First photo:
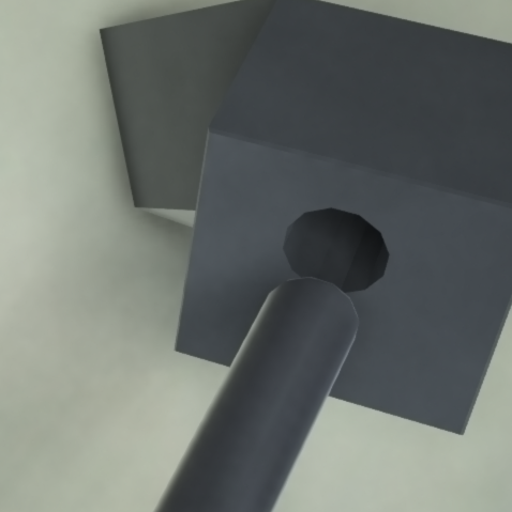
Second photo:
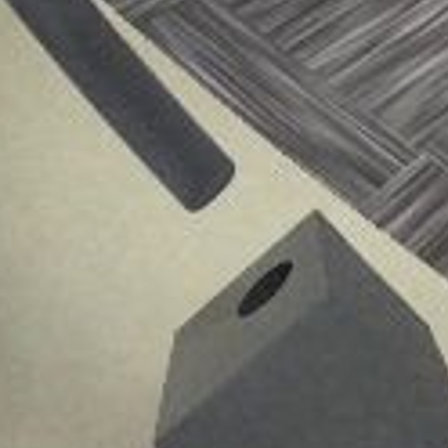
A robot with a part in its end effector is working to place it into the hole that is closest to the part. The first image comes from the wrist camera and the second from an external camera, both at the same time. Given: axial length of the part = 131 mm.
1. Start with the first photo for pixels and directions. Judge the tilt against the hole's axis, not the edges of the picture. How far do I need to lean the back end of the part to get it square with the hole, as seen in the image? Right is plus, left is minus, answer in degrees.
3°
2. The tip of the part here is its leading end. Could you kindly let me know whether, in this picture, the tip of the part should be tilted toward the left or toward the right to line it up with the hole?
The tip should be tilted toward the left.
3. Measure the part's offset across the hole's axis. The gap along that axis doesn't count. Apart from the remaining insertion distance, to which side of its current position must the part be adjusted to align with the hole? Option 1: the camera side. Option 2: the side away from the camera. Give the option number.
2
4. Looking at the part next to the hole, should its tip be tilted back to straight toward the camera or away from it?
Its tip should be tilted back away from the camera.
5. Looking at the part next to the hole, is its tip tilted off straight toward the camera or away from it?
Its tip is tilted off toward the camera.
